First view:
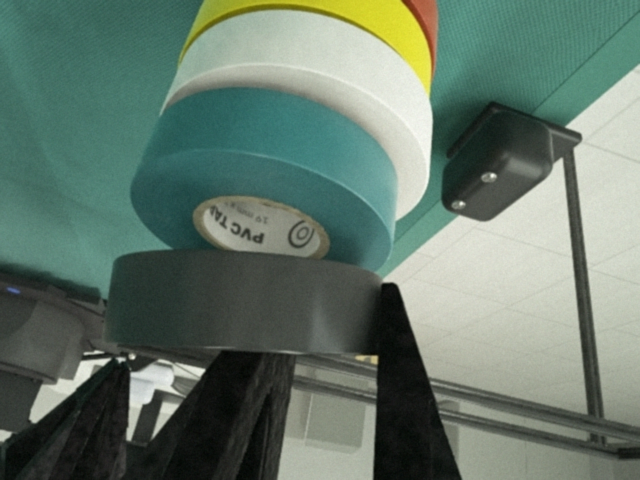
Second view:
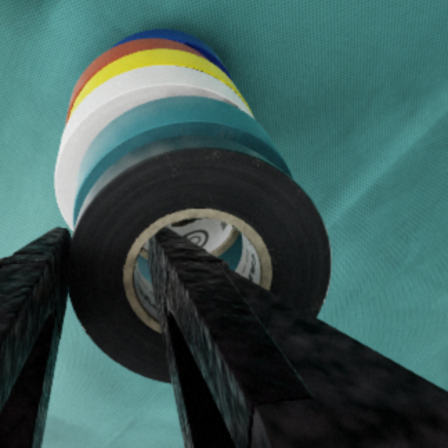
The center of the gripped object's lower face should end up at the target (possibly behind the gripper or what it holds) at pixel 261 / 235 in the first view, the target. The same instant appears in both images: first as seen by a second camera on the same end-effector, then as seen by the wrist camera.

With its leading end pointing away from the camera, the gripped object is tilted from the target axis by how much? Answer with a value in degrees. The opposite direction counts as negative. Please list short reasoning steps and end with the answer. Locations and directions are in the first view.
If it were straight, the gripped object would be seen about 68° from end-on
It's seen about 82° from end-on
Its rear end leans 82 - 68 = 14° away from the camera, so its leading end points towards the camera
=> -14
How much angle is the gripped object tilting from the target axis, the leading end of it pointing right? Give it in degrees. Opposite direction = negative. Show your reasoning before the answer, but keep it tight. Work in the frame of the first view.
Leading end at (253, 274)
10 mm back along its center line: (250, 313)
If it were straight, that would be at (244, 310)
The difference has a component of 6.5 px right
At about 4.01 px/mm, that's 6.5 / 4.01 = 1.6 mm
Its rear end leans asin(1.6 / 10) = 9° that way, so its leading end points left
=> -9
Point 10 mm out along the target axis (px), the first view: (253, 268)
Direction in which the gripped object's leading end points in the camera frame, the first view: [0.05, -0.98, 0.21]
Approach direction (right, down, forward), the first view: [0.16, -0.87, 0.47]
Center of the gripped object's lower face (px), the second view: (187, 248)
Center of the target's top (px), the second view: (183, 223)
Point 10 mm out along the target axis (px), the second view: (188, 244)
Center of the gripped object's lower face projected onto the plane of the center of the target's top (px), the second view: (182, 224)
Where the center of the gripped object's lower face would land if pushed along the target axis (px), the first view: (262, 235)
